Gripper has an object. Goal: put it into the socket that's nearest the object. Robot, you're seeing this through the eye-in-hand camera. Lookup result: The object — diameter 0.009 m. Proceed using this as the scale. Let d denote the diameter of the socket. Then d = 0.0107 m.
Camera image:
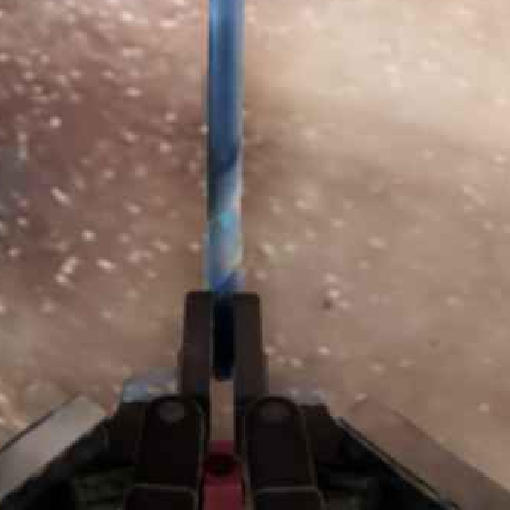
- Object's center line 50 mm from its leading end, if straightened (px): [225, 202]
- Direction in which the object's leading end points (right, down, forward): [-0.02, 0.99, 0.16]
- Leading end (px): [222, 378]
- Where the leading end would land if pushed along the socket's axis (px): [221, 468]
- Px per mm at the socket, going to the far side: 2.2
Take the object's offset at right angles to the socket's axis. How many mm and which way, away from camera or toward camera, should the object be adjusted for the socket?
1.9 mm away from the camera.
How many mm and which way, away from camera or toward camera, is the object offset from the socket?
1.9 mm toward the camera.
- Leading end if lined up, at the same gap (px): [220, 374]
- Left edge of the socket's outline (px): [200, 463]
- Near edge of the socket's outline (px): [218, 476]
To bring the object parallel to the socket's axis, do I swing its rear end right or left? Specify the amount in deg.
Right, 0.4°
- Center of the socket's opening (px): [219, 464]
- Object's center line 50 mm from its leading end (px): [224, 201]
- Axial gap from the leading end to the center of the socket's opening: 32.8 mm
